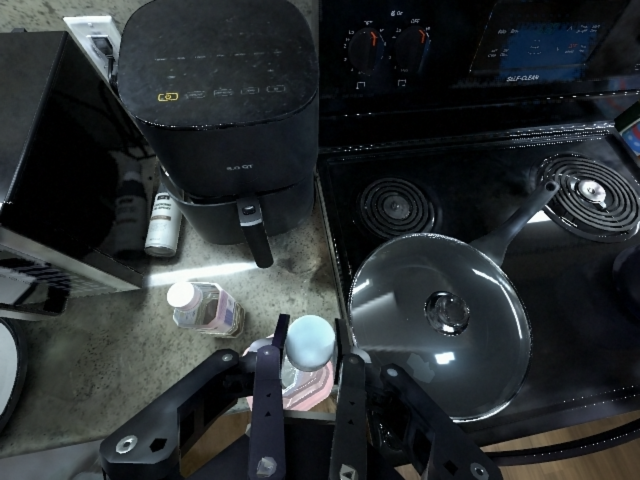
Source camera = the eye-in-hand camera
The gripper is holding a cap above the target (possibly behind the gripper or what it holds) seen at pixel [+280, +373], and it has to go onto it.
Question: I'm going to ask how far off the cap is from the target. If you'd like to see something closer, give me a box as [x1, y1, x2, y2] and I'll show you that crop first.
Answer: [230, 260, 390, 420]
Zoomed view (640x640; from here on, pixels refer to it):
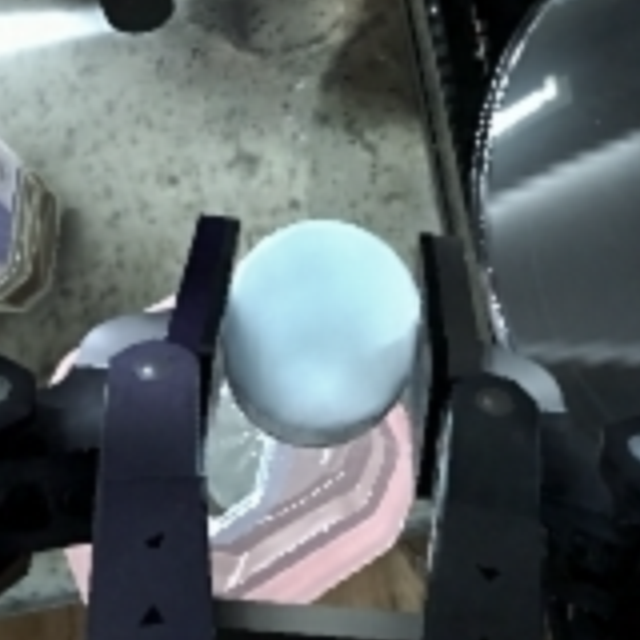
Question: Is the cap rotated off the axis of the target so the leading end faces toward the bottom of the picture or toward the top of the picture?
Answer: down
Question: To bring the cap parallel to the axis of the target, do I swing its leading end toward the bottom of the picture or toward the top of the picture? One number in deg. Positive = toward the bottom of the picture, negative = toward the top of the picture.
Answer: -4
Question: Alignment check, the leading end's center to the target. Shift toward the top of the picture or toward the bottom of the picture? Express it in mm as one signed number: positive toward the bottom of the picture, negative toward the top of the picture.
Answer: 17.8
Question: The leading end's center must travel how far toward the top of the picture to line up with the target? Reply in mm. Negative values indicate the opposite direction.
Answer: -17.8
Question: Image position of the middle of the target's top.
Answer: (202, 455)
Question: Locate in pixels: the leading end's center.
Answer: (318, 343)
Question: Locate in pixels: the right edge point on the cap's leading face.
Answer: (413, 344)
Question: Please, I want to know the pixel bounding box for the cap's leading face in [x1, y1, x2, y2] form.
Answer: [221, 247, 412, 448]
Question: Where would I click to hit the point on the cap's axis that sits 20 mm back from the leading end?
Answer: (323, 326)
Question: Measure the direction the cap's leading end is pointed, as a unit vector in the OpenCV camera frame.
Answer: [-0.07, 0.48, 0.88]
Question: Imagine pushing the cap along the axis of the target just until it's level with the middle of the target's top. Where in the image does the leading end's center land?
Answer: (315, 353)
